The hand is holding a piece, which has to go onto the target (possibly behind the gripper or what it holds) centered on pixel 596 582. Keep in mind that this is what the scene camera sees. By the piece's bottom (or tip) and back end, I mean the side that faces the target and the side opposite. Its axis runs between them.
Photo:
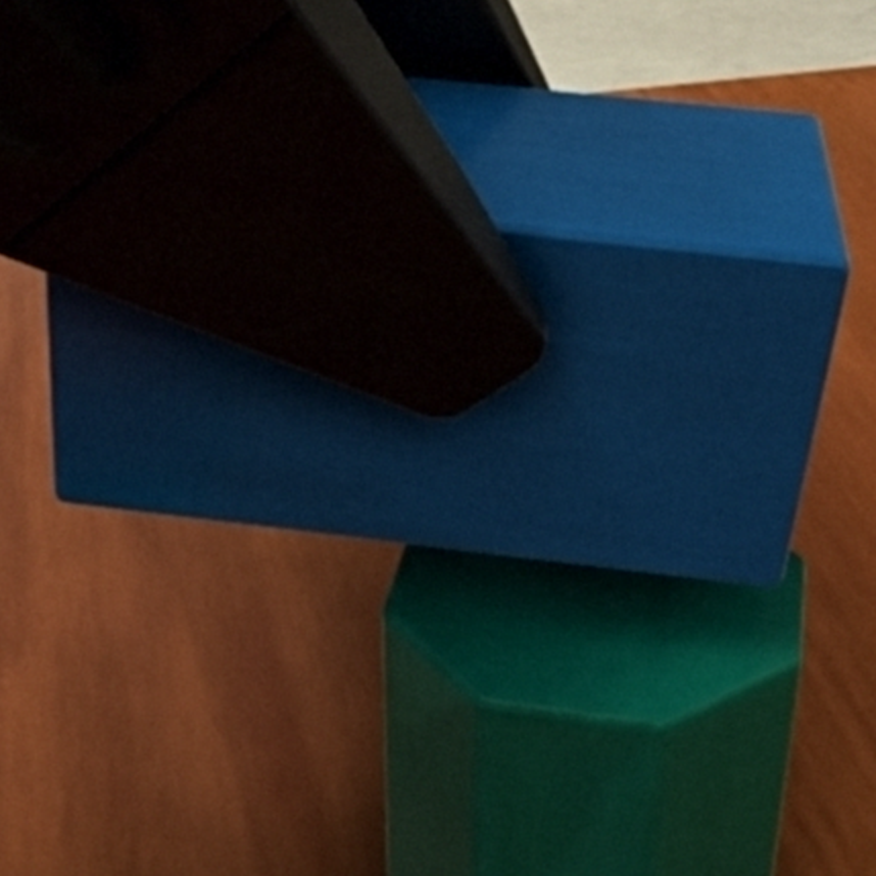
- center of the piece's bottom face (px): (425, 455)
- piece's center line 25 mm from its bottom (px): (448, 193)
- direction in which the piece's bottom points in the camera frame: [-0.04, 0.84, 0.53]
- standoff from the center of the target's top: 9.1 mm
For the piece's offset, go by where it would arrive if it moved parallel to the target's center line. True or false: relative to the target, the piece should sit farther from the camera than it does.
False
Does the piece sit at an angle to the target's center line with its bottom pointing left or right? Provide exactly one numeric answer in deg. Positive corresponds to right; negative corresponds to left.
-4
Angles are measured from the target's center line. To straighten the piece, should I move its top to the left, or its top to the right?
Top to the left
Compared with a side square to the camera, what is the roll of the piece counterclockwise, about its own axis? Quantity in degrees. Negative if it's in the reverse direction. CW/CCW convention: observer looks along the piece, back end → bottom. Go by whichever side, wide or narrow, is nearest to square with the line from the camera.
-3
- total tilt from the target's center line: 4 deg
